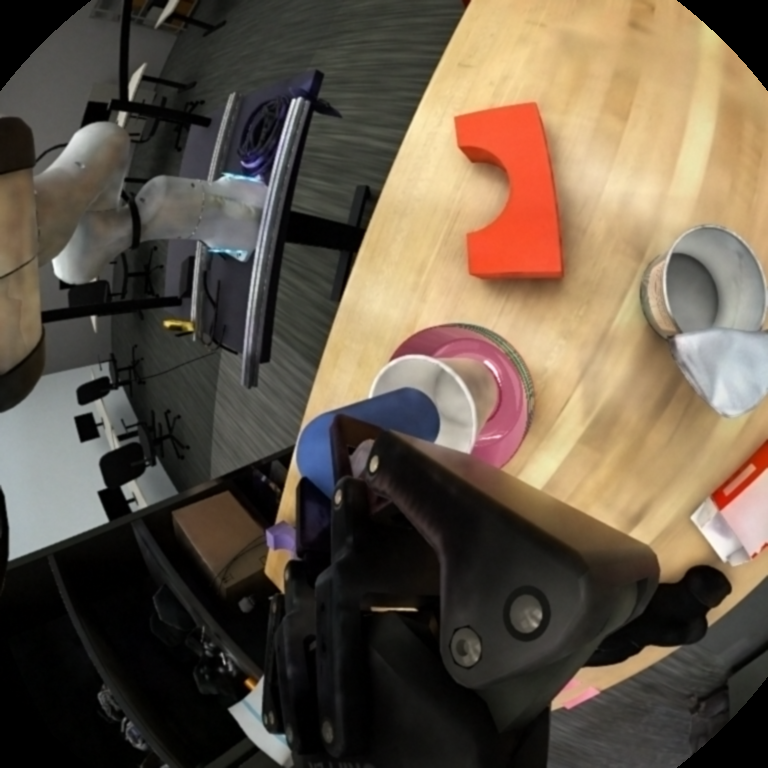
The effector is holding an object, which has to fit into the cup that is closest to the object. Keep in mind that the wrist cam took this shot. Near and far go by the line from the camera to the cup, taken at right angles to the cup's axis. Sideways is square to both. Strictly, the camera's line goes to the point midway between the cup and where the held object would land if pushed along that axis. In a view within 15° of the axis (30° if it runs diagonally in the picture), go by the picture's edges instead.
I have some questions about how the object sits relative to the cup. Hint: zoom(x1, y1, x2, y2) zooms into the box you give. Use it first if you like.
zoom(320, 340, 530, 550)
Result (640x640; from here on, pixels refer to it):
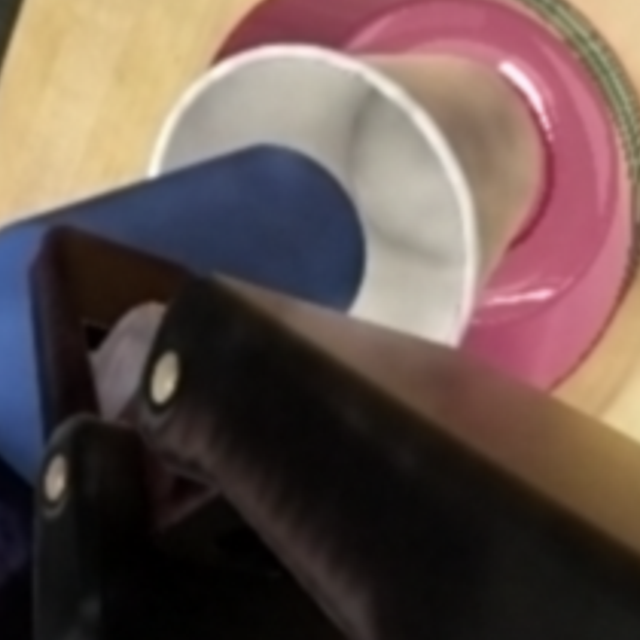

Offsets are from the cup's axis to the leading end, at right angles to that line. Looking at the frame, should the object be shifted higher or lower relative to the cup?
Lower

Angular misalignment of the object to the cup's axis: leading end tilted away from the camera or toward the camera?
away

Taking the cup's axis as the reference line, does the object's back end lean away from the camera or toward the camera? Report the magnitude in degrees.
toward, 8°

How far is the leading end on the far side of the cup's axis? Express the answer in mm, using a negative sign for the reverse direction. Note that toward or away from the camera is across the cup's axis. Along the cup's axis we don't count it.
-2

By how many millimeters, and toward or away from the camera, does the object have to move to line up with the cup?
2 mm away from the camera.

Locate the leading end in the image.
[270, 245]

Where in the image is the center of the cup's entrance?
[297, 245]

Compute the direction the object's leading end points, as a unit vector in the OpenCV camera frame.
[0.45, -0.11, 0.88]

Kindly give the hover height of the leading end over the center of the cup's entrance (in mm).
12 mm

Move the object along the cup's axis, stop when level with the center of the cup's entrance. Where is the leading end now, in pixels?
[299, 230]

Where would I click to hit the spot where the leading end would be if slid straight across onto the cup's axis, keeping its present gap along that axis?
[268, 261]
